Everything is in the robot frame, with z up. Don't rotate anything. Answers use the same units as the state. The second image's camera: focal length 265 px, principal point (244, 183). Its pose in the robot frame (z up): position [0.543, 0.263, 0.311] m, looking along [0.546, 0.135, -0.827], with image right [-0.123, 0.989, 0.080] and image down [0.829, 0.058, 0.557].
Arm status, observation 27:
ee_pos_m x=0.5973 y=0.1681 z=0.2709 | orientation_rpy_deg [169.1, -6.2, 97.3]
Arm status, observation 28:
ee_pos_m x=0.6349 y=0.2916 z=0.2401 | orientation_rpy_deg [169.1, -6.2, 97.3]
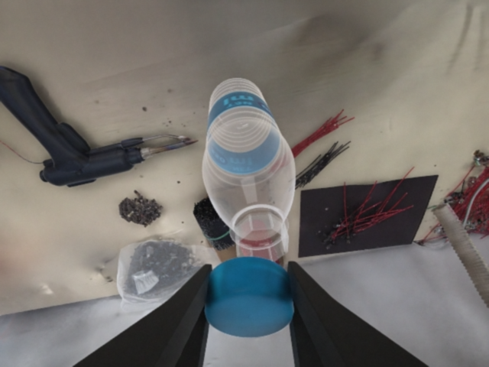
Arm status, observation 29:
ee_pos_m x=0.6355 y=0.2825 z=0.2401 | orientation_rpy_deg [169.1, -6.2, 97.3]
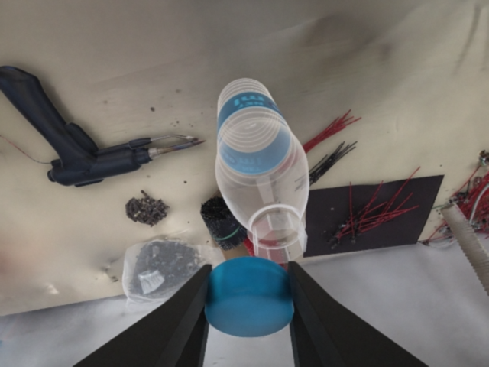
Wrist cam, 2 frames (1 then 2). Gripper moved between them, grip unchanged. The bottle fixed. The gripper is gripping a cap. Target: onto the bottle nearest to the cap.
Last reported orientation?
[169.1, -6.2, 97.3]

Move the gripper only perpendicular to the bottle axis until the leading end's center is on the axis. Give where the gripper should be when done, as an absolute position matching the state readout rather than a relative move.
x=0.6385 y=0.3008 z=0.2401

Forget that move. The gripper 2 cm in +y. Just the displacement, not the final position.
x=0.0000 y=0.0200 z=0.0000
